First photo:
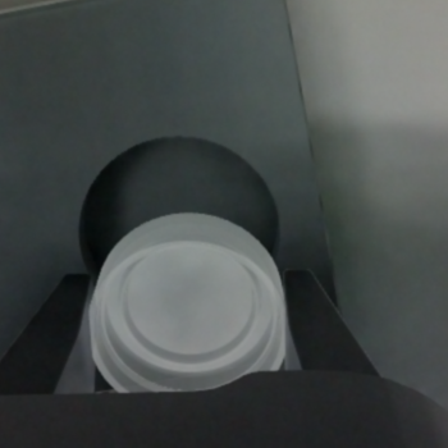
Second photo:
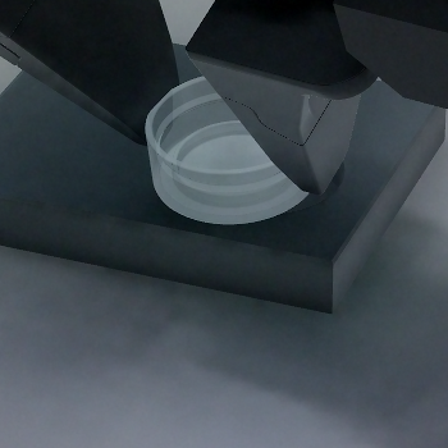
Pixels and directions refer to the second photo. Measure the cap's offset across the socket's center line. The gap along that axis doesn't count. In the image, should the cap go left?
No

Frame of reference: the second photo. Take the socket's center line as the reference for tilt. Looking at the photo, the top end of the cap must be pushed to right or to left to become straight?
right

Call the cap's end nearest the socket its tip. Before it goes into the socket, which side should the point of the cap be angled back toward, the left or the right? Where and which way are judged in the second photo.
It should be angled back toward the left.

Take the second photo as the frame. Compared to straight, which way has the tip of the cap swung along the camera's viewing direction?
Away from the camera

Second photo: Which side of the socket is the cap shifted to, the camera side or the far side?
The camera side, 9 mm.
